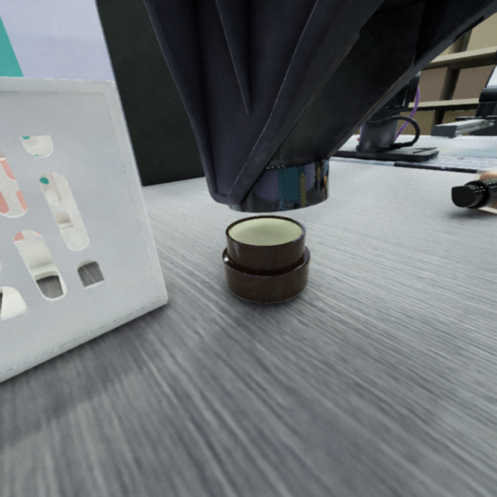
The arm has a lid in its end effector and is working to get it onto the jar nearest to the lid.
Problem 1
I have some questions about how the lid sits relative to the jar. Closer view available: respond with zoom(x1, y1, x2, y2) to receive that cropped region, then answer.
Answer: zoom(190, 70, 400, 280)
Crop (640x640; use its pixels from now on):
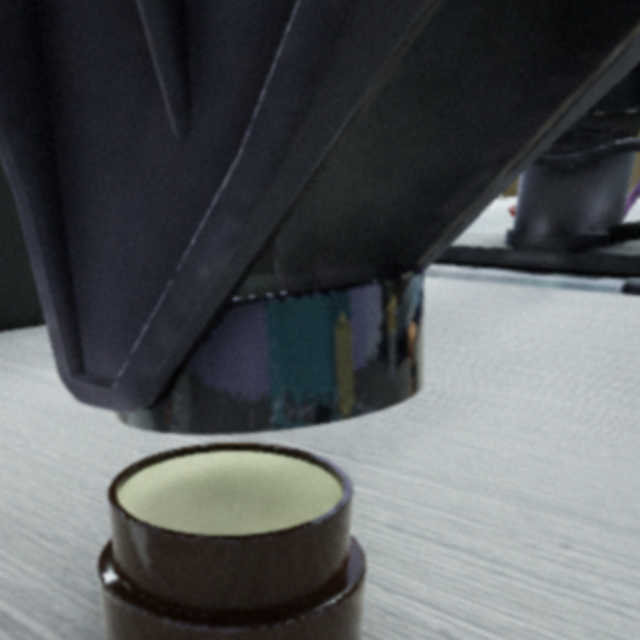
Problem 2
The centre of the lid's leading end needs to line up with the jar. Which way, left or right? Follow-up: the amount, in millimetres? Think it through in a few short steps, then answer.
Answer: Bottom at [265, 394], jar at [228, 483]
Gap along the axis ≈ 16.1 mm
Pushed straight on, it lands at [264, 493]
Its miss has a component of 35.6 px right
Scale that way ≈ 6.22 px/mm
Offset = 35.6 / 6.22 = 5.7 mm
=> 5.7 mm left
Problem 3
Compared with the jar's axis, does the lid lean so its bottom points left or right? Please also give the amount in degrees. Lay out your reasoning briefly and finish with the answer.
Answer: Bottom at [265, 394]
10 mm back along its center line: [259, 325]
If it were straight, that would be at [265, 326]
The difference has a component of 5.8 px left
At about 7.03 px/mm, that's 5.8 / 7.03 = 0.8 mm
Its rear end leans asin(0.8 / 10) = 5° that way, so its bottom points right
=> 5° right
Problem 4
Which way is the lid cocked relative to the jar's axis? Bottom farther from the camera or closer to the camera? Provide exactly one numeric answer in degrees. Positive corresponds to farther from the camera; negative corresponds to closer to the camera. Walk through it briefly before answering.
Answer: Bottom at [265, 394]
10 mm back along its center line: [259, 325]
If it were straight, that would be at [265, 326]
The difference has a component of 1.3 px farther from the camera
At about 1.47 px/mm, that's 1.3 / 1.47 = 0.9 mm
Its rear end leans asin(0.9 / 10) = 5° that way, so its bottom points closer to the camera
=> -5
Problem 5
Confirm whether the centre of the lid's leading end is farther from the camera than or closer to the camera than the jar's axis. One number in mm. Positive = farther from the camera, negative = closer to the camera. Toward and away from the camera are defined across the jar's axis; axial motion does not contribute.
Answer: -4.1
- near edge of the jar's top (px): [226, 540]
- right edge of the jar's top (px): [353, 482]
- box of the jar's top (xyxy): [107, 441, 352, 539]
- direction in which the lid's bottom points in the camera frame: [0.12, 0.92, 0.38]
